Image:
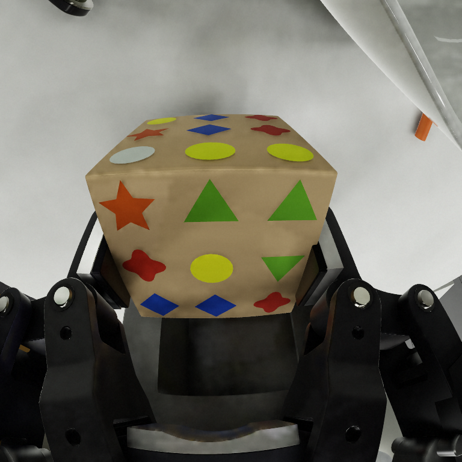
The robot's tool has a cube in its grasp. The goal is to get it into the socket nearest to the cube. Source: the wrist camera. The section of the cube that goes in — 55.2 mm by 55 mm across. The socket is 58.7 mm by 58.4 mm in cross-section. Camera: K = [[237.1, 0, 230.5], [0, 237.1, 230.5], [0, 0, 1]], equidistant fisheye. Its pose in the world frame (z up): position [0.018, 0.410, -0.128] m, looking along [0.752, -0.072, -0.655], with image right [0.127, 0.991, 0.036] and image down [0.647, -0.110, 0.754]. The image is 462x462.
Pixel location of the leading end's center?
(216, 263)

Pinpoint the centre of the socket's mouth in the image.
(222, 326)

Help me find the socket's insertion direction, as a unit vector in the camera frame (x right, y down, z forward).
[0.25, 0.63, 0.74]

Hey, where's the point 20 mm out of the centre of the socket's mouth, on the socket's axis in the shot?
(205, 309)

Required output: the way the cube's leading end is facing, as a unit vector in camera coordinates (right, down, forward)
[0.01, 0.78, 0.63]

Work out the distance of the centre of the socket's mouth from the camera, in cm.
10.2 cm

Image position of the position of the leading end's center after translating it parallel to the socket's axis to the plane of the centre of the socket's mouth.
(225, 278)

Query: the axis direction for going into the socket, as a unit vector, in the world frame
[0.99, 0.13, 0.00]

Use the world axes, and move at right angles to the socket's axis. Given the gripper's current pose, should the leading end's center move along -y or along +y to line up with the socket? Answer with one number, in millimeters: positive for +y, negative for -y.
-2.1

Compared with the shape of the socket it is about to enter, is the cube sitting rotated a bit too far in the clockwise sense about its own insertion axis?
No

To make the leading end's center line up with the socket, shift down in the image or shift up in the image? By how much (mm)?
down, 23.0 mm

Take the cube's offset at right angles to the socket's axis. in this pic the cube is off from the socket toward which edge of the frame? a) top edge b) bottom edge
a

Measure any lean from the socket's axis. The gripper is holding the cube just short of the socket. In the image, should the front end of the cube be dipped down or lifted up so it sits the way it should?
up

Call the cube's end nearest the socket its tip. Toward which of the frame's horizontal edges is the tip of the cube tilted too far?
Toward the bottom edge

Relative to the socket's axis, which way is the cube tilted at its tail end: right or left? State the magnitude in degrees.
right, 13.7°

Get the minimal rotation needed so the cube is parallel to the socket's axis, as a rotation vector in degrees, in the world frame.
[-1, 10, 14]

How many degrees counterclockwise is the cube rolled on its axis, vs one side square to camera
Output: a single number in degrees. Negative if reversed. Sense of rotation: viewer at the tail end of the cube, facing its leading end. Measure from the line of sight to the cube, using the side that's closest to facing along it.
-2.3

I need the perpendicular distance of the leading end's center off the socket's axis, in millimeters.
23.0 mm
